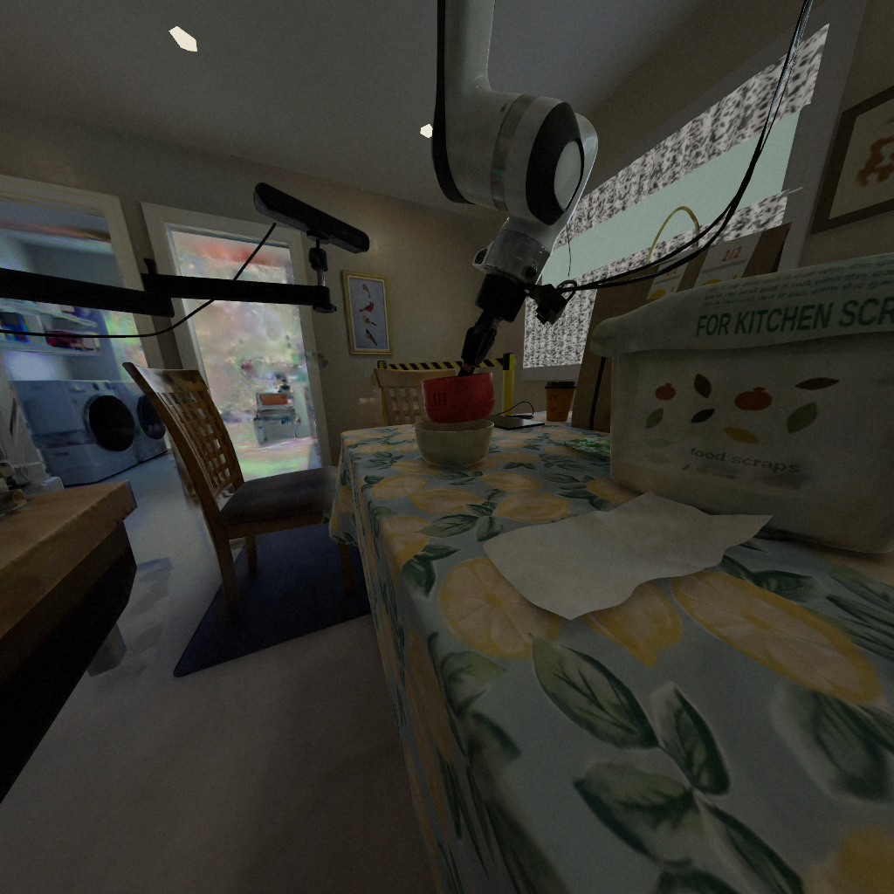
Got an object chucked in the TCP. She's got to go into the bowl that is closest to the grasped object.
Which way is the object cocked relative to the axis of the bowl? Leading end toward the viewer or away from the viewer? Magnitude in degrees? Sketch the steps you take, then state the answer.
If it were straight, the object would be seen about 82° from end-on
It's seen about 80° from end-on
Its tail end leans 82 - 80 = 2° toward the viewer, so its leading end points away from the viewer
Answer: Away, 2°
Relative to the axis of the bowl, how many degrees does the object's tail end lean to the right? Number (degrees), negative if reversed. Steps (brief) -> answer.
Leading end at x=460, y=417
50 mm back along its center line: x=457, y=388
If it were straight, that would be at x=459, y=388
The difference has a component of 2.4 px to the left
At about 0.58 px/mm, that's 2.4 / 0.58 = 4.1 mm
Its tail end leans asin(4.1 / 50) = 5° that way, so its leading end points to the right
Answer: -5
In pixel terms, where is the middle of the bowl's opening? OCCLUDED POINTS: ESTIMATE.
x=452, y=423
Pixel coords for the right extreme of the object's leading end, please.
x=490, y=413
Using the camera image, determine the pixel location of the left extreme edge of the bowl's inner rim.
x=413, y=424
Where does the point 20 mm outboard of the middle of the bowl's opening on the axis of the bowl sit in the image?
x=452, y=412
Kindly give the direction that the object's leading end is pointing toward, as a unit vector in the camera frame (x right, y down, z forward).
[0.11, 0.96, 0.27]
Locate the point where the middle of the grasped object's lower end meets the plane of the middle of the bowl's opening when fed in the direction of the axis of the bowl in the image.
x=460, y=423
